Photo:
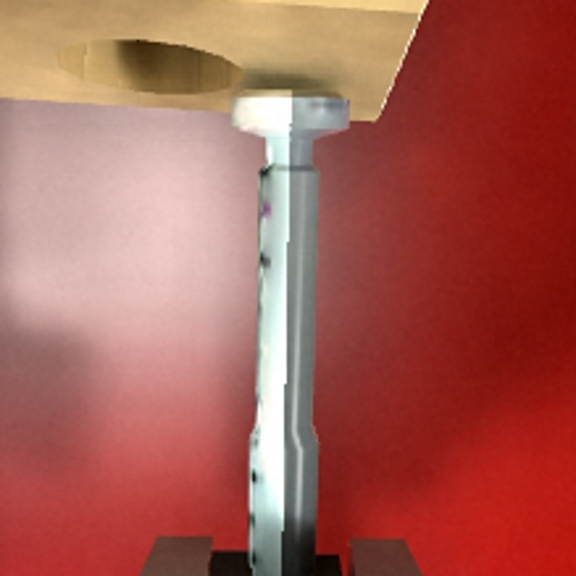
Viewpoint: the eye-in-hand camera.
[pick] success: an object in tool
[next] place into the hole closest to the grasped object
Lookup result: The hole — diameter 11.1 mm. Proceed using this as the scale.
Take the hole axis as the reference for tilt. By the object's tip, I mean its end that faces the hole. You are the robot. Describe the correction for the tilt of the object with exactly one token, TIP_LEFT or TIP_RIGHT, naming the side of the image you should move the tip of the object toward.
TIP_RIGHT

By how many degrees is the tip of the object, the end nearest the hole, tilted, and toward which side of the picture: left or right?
2° to the left

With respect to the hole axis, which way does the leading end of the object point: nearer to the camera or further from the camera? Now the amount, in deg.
12 degrees nearer

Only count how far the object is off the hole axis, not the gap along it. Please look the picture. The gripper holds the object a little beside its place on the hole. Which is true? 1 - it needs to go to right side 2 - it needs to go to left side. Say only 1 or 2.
2

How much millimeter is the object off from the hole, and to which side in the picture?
8 mm to the right
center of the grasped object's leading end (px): (290, 90)
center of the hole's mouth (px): (150, 69)
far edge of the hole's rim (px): (154, 93)
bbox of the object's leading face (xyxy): [231, 87, 349, 93]
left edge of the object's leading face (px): (230, 88)
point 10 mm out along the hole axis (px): (144, 245)
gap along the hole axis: 1 mm
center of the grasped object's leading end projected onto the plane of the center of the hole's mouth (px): (291, 78)
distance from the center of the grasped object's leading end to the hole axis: 8 mm
